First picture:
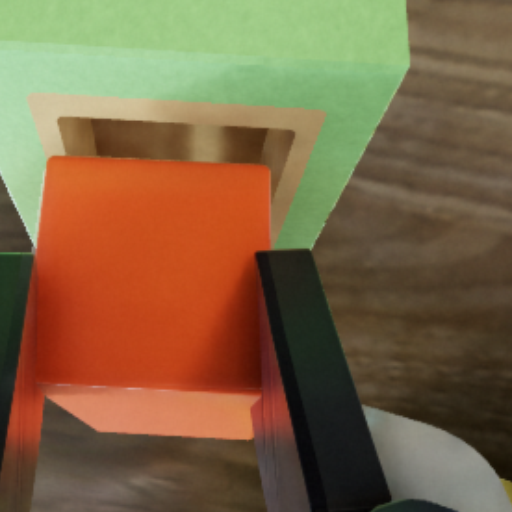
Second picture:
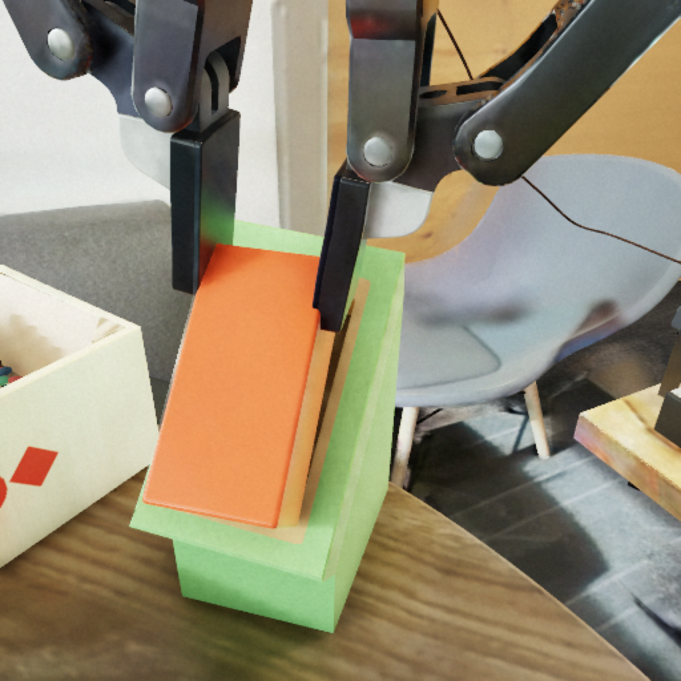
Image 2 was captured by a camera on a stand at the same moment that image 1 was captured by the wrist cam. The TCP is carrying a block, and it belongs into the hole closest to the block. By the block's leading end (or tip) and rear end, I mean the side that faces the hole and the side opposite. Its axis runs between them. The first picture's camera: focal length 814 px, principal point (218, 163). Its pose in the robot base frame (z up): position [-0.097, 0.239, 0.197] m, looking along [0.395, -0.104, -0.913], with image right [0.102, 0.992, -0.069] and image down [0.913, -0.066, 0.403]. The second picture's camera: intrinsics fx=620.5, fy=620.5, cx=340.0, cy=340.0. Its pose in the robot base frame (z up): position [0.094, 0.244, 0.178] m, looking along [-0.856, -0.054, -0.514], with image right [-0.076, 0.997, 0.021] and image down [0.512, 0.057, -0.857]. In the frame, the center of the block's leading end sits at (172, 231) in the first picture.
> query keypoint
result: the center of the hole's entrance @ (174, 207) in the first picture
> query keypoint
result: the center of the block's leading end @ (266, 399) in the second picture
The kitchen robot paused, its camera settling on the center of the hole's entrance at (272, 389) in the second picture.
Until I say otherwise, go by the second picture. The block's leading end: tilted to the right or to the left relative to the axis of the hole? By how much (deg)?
right, 1°
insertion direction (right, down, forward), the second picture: [0.09, 0.29, 0.95]
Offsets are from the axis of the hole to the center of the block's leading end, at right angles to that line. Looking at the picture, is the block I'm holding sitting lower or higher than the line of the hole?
lower
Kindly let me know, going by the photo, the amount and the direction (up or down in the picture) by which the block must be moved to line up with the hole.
Up, 3.4 mm
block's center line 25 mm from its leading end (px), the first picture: (159, 389)
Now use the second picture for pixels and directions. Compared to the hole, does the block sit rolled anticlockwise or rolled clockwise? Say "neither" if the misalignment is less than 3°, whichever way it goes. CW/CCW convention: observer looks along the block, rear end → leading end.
anticlockwise
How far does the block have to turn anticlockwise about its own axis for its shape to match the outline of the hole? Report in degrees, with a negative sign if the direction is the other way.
-4
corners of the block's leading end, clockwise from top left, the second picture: (238, 286), (342, 300), (297, 528), (185, 506)
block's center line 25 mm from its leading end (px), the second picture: (241, 377)
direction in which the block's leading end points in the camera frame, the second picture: [0.11, 0.29, 0.95]
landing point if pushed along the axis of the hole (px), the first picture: (173, 214)
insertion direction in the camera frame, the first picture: [0.03, -0.91, 0.40]
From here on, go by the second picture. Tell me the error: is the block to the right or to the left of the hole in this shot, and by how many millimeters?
To the left, 1.0 millimeters
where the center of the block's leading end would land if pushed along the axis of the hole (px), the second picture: (268, 402)
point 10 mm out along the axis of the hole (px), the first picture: (170, 267)
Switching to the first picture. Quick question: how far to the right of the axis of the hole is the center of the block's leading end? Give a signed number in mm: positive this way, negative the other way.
-0.1
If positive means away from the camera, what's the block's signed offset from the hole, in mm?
+3.6 mm
